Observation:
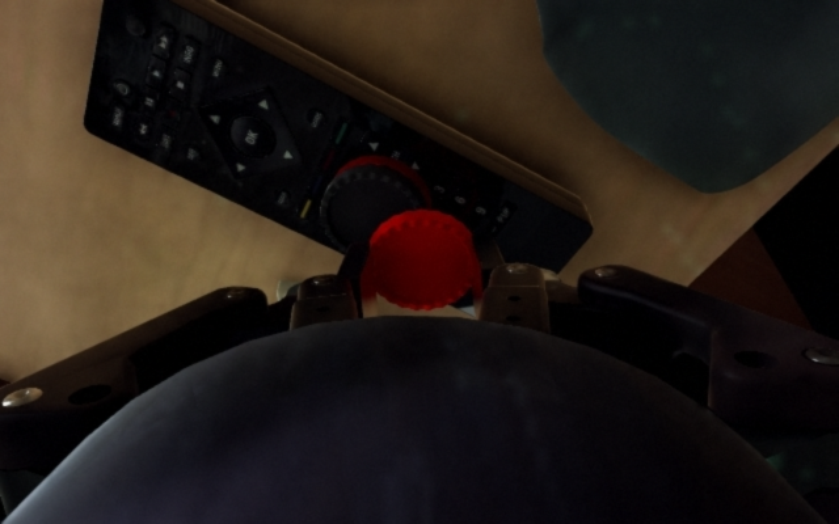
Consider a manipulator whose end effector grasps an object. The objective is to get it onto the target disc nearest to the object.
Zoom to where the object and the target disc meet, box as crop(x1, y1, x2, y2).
crop(260, 70, 610, 420)
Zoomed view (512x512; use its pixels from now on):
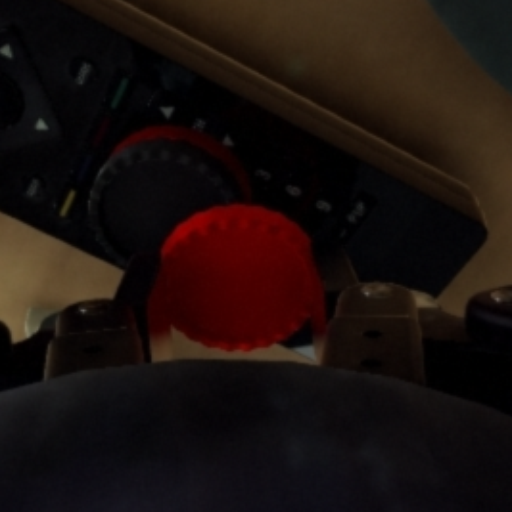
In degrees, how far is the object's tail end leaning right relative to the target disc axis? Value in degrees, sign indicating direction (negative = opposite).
8
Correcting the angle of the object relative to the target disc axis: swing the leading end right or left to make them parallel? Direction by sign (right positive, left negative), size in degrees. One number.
8
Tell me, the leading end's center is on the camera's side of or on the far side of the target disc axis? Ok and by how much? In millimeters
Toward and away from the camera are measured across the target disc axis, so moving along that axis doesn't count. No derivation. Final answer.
far side, 2 mm
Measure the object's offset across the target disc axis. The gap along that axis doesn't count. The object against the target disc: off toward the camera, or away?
away
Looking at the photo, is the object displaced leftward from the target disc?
No
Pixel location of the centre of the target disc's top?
[164, 220]
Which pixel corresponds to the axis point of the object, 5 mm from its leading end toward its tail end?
[238, 285]
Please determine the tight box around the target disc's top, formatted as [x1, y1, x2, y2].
[88, 151, 242, 283]
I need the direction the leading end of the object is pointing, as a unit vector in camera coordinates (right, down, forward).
[-0.02, -0.59, 0.81]
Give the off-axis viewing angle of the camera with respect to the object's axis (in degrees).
36 degrees
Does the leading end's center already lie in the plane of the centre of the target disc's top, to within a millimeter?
no
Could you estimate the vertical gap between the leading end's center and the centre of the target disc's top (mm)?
8 mm
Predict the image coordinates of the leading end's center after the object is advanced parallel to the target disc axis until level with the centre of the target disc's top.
[242, 249]
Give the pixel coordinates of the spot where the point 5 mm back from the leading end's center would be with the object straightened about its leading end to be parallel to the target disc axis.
[234, 285]
